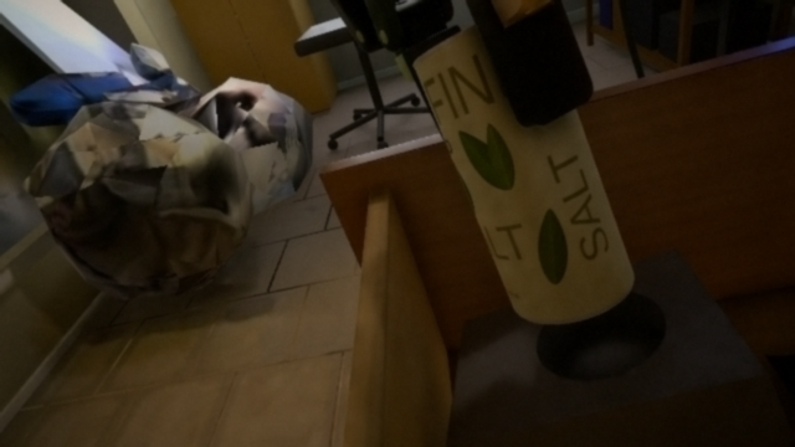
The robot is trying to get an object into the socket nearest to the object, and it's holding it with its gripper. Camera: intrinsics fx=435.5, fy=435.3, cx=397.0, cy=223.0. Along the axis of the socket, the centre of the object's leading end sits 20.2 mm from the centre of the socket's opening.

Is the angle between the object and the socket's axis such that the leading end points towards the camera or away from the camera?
towards
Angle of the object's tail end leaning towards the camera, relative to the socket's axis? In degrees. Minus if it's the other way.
-5.9
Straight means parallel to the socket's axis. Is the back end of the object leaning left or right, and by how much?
Right, 6.5°
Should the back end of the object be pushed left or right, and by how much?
Left, 6.5°
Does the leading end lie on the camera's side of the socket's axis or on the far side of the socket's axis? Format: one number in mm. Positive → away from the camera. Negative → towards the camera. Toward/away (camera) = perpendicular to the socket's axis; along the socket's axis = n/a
-2.7
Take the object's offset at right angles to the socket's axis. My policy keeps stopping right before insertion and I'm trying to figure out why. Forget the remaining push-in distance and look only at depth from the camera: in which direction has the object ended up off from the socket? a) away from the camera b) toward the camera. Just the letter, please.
b
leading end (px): (571, 293)
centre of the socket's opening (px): (596, 331)
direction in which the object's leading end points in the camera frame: [0.41, 0.89, 0.19]
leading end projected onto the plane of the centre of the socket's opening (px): (595, 337)
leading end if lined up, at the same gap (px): (572, 288)
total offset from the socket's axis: 2.9 mm
